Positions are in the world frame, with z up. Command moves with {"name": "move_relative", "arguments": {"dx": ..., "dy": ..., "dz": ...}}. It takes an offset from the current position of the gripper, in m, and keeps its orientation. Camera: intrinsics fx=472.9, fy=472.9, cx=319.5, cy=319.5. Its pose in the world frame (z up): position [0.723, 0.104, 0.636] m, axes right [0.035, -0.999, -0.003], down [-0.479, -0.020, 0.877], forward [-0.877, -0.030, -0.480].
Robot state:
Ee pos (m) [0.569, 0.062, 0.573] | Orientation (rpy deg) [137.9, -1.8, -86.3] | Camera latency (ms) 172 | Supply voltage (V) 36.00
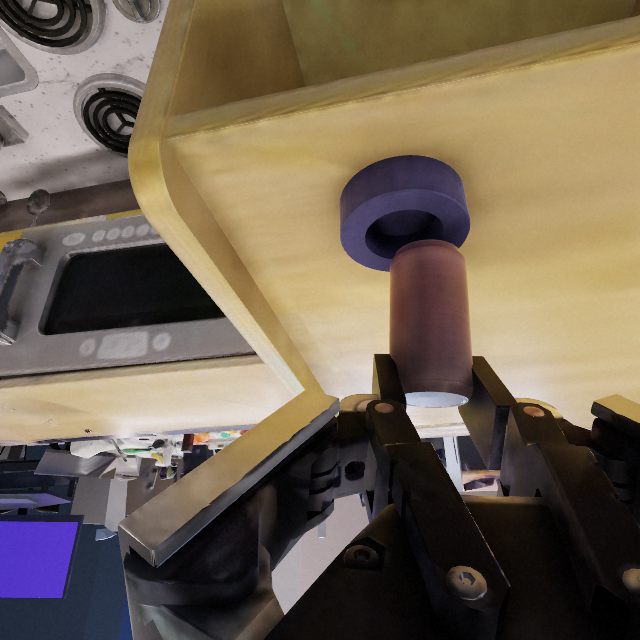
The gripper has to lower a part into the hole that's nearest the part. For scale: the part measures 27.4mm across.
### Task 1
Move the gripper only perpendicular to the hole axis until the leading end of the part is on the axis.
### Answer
{"name": "move_relative", "arguments": {"dx": 0.006, "dy": 0.009, "dz": 0.000}}
